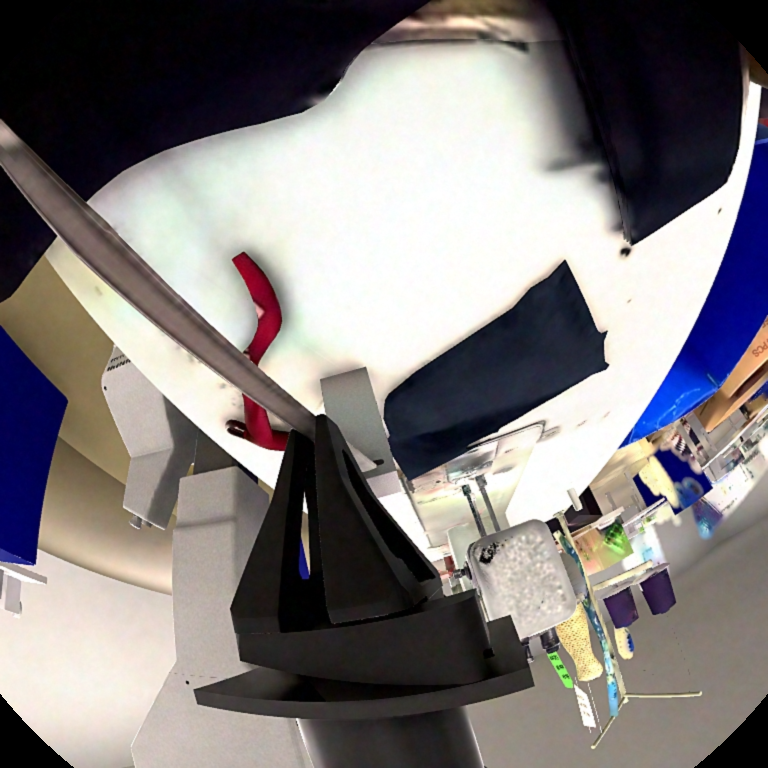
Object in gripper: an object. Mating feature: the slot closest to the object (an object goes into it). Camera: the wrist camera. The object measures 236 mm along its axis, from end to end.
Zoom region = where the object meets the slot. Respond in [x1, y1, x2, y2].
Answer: [330, 440, 430, 540]
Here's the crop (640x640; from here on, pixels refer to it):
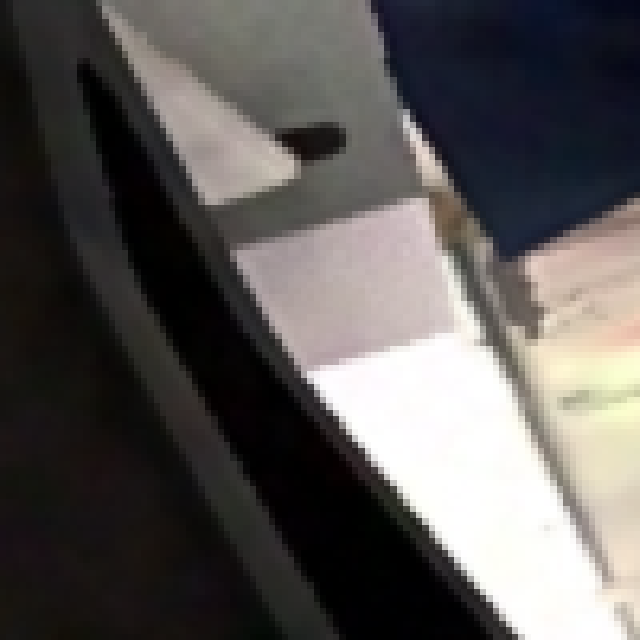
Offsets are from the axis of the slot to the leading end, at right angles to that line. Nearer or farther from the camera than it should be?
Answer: nearer
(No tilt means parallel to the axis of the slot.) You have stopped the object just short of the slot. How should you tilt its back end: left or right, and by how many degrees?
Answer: Right, 12.2°
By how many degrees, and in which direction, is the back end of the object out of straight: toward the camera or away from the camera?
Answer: 7.9°, toward the camera
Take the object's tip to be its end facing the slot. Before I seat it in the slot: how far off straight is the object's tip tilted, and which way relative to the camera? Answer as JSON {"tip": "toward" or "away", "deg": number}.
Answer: {"tip": "away", "deg": 7.9}
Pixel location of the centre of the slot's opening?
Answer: (281, 150)
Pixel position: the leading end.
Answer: (247, 184)
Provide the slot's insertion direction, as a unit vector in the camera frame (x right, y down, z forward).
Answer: [0.13, 0.63, 0.77]
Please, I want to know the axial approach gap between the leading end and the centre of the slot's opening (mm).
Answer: 12.0 mm
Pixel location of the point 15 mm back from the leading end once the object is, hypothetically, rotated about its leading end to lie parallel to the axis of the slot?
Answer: (218, 111)
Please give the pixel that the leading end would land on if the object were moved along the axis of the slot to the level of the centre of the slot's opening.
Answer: (267, 236)
